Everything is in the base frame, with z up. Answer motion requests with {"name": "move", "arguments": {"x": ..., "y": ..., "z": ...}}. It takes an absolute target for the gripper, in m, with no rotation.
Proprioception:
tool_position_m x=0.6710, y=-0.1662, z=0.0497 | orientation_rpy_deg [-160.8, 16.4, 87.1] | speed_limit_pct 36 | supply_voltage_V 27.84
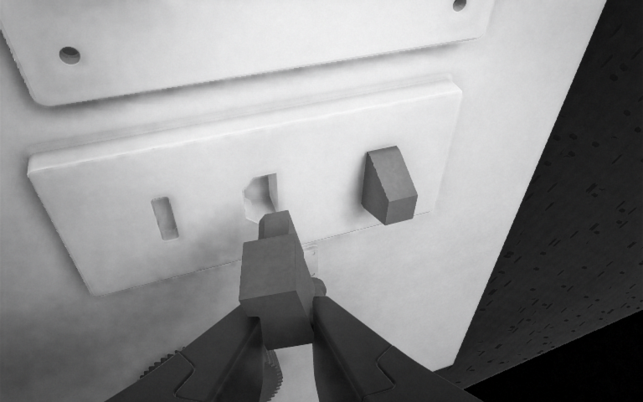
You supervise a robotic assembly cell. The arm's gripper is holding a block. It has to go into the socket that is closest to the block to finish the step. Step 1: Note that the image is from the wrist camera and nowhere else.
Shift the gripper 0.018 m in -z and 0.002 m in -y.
{"name": "move", "arguments": {"x": 0.6710, "y": -0.1682, "z": 0.0317}}
